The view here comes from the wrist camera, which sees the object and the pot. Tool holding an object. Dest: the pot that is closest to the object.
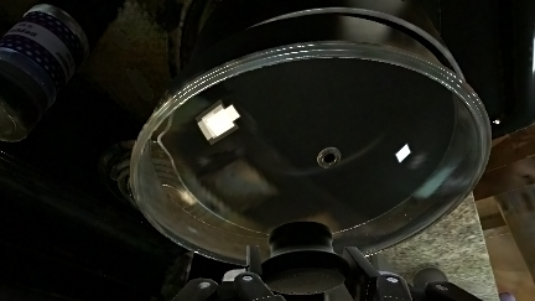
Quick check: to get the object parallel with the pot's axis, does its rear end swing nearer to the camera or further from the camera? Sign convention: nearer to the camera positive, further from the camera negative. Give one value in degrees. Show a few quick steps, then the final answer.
If it were straight, the object would be seen about 48° from end-on
It's seen about 50° from end-on
Its rear end leans 50 - 48 = 2° further from the camera, so its leading end points nearer to the camera
So: 2
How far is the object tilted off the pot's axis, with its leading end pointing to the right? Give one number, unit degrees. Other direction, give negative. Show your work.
Leading end at [293, 174]
50 mm back along its center line: [299, 236]
If it were straight, that would be at [294, 235]
The difference has a component of 5.0 px to the right
At about 1.64 px/mm, that's 5.0 / 1.64 = 3.0 mm
Its rear end leans asin(3.0 / 50) = 3° that way, so its leading end points to the left
So: -3
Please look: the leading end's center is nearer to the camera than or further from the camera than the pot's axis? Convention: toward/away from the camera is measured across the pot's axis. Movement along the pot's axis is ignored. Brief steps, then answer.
Leading end at [293, 174], pot at [305, 168]
Gap along the axis ≈ 12.0 mm
Pushed straight in, it lands at [293, 162]
Its miss has a component of 7.4 px nearer to the camera
Scale that way ≈ 0.96 px/mm
Offset = 7.4 / 0.96 = 7.7 mm
So: nearer
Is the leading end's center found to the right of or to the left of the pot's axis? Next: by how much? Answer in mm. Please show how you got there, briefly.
Leading end at [293, 174], pot at [305, 168]
Gap along the axis ≈ 12.0 mm
Pushed straight in, it lands at [293, 162]
Its miss has a component of 11.6 px to the left
Scale that way ≈ 1.37 px/mm
Offset = 11.6 / 1.37 = 8.5 mm
So: left, 8.5 mm
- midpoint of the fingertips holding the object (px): [299, 259]
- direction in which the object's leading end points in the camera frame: [0.00, -0.86, 0.51]
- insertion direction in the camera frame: [0.07, -0.84, 0.54]
